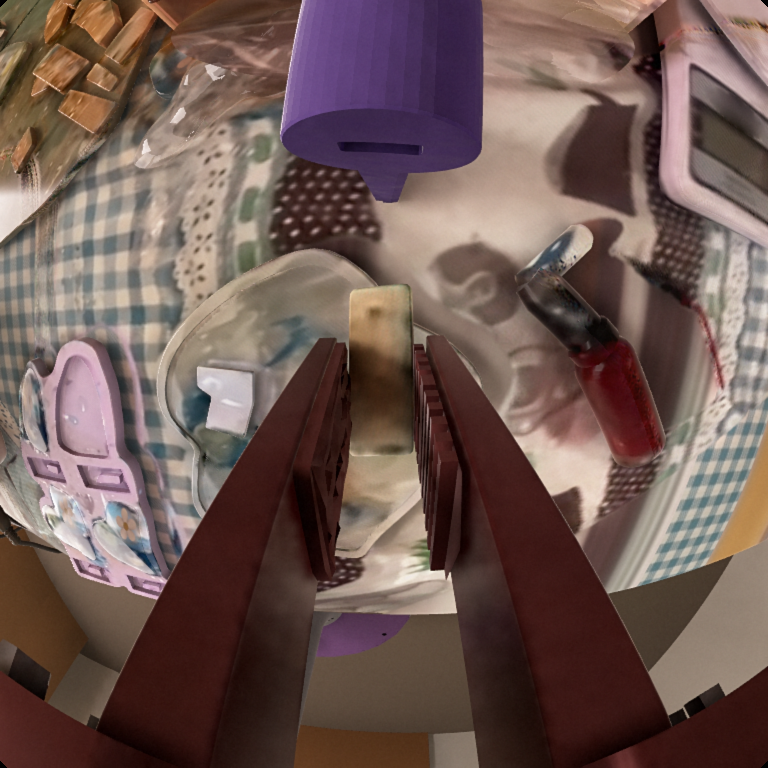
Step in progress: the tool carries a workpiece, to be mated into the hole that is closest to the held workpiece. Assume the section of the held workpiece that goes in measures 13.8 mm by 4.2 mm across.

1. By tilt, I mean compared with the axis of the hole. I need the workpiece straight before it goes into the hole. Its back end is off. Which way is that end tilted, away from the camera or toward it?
Toward the camera.
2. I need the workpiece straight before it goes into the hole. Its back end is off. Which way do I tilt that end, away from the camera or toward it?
Away from the camera.
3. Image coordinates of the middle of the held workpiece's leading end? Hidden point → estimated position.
(381, 284)
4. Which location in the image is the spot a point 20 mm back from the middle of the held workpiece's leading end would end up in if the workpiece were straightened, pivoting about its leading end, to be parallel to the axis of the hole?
(375, 374)
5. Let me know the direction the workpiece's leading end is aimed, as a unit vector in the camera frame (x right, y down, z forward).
[-0.02, -0.98, -0.18]
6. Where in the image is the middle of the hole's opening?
(380, 147)
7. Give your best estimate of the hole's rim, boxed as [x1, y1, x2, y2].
[336, 141, 423, 155]
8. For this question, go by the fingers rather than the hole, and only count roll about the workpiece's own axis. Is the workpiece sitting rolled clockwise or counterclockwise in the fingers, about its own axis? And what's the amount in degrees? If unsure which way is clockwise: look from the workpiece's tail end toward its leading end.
9° counterclockwise
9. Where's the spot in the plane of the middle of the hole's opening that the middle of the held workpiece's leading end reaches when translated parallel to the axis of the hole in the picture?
(390, 161)
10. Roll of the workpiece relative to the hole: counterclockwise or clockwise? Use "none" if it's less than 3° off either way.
Counterclockwise
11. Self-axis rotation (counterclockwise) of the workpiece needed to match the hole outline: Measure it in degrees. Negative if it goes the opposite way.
-8
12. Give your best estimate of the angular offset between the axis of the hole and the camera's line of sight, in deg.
71
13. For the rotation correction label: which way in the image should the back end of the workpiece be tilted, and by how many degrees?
Left, 5°
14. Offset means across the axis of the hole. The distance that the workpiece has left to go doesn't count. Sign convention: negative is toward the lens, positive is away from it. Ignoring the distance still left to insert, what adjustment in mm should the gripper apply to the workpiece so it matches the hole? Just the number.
-9.0
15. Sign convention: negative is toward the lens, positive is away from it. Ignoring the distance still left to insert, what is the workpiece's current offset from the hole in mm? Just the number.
9.0
